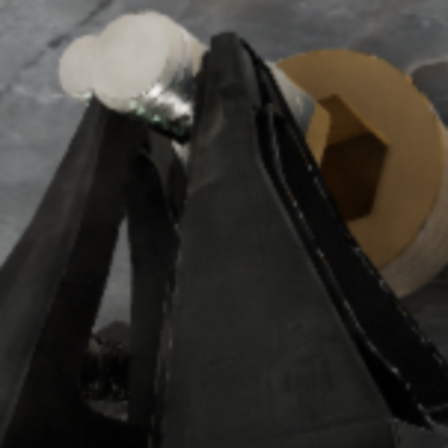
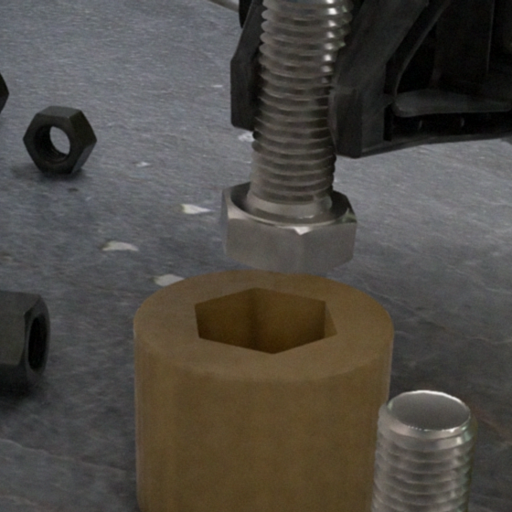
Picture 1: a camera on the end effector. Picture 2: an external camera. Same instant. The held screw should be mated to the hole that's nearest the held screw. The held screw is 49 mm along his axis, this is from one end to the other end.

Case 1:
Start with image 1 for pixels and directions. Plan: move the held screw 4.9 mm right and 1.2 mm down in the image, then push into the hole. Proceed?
Not yet. Tilt the held screw's back end 4° right, pivoting on its leading end. Then make that move, and push it straight in.
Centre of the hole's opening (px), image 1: [317, 165]
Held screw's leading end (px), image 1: [266, 142]
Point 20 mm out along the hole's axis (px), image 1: [285, 140]
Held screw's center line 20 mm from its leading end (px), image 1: [219, 113]
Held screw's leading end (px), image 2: [284, 249]
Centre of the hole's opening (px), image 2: [264, 319]
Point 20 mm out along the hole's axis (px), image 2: [267, 225]
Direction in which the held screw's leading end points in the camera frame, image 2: [-0.10, 0.88, 0.47]
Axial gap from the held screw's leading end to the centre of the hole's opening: 16.6 mm
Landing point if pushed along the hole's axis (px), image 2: [281, 327]
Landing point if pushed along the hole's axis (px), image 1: [294, 162]
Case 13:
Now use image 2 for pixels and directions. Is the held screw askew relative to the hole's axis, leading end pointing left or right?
Left
